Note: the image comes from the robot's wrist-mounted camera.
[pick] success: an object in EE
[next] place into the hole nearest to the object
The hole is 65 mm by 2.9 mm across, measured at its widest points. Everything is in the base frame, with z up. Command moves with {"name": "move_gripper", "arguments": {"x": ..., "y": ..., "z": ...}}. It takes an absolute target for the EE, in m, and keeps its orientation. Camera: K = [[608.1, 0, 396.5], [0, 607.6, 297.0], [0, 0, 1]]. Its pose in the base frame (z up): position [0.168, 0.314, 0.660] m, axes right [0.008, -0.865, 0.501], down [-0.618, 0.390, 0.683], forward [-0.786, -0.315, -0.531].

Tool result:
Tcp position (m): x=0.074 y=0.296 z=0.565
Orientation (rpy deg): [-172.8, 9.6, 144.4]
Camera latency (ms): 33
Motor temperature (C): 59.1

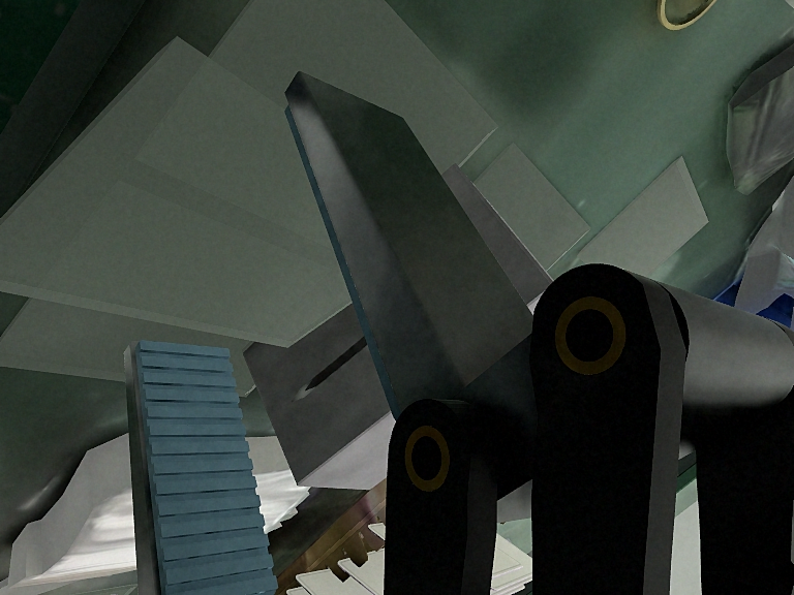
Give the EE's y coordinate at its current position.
0.296
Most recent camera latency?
33 ms
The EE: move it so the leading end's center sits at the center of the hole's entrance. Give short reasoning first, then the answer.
Now at x=0.074 y=0.296 z=0.565
Move by x=-0.016 y=-0.003 z=0.003
x: 0.074 - 0.016 = 0.058
y: 0.296 - 0.003 = 0.293
z: 0.565 + 0.003 = 0.568
=> {"name": "move_gripper", "arguments": {"x": 0.058, "y": 0.293, "z": 0.568}}
